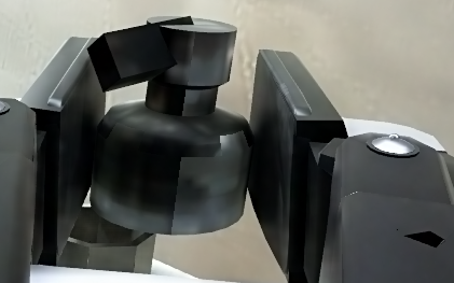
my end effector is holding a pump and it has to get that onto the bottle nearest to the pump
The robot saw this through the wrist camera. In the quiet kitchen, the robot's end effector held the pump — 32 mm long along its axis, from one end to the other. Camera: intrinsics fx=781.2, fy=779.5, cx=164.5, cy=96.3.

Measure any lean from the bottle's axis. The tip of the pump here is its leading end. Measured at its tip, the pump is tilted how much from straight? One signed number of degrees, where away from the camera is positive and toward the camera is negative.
+2°
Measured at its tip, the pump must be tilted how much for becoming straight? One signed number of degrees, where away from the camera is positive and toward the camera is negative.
-2°
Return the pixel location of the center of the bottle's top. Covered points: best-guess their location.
(96, 223)
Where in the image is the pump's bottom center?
(166, 206)
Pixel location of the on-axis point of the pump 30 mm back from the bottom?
(191, 25)
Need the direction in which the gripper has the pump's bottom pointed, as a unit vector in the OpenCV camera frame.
[-0.13, 0.96, 0.24]
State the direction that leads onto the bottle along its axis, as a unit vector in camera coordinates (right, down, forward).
[-0.13, 0.97, 0.20]
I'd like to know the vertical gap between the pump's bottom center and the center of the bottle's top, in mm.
5 mm
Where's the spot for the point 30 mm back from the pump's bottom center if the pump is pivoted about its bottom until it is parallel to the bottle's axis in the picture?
(192, 24)
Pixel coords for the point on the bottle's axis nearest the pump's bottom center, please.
(99, 197)
